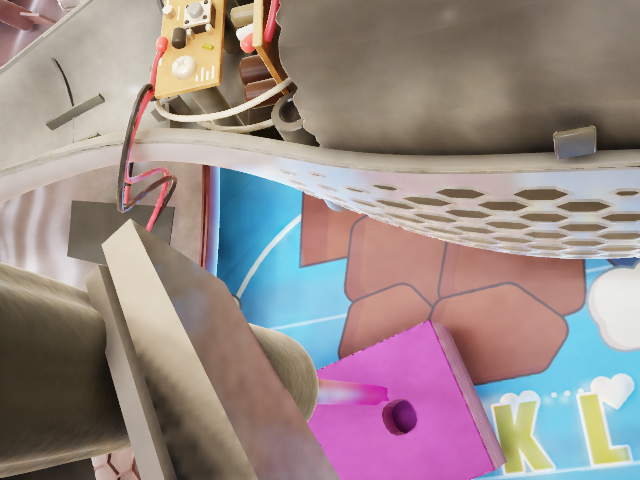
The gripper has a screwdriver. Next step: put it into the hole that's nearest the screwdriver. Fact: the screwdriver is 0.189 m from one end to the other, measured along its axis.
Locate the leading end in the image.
(385, 395)

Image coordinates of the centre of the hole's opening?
(399, 417)

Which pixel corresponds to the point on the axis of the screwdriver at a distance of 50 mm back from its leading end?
(319, 391)

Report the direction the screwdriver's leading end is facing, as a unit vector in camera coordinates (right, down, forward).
[0.34, 0.21, 0.92]

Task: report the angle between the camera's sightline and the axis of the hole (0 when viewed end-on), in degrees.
14 degrees

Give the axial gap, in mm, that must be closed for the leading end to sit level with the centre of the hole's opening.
Unclear when looking along the axis: roughly 0 to 15 mm. A look from the side would help.

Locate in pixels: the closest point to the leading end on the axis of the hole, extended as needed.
(395, 417)

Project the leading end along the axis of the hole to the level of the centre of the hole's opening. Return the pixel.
(389, 395)

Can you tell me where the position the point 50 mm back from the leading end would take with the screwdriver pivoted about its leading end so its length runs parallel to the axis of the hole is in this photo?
(317, 395)

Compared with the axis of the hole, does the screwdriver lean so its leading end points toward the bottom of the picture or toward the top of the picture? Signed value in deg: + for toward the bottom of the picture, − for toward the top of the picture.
1

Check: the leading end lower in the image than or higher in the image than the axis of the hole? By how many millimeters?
higher, 5.3 mm
